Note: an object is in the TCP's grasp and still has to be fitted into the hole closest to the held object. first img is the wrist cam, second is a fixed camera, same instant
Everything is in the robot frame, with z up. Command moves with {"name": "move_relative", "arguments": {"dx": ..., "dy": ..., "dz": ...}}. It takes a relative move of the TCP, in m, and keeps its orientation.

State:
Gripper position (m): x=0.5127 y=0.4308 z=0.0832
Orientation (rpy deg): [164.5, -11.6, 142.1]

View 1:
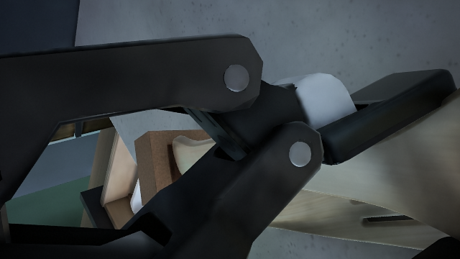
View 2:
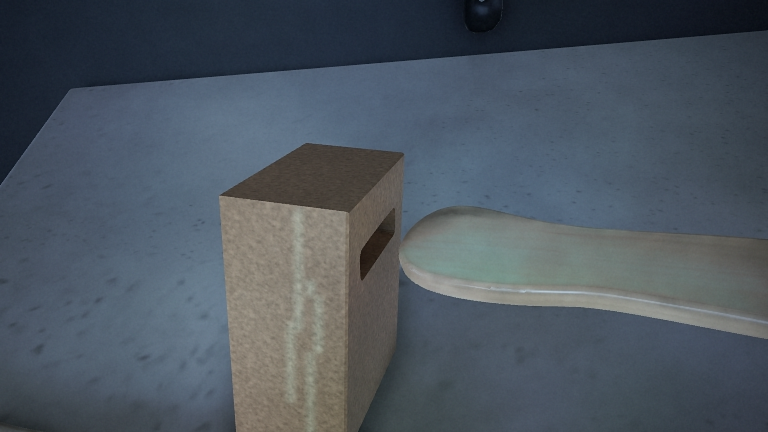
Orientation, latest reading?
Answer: [164.5, -11.6, 142.1]
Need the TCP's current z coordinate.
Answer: 0.0832
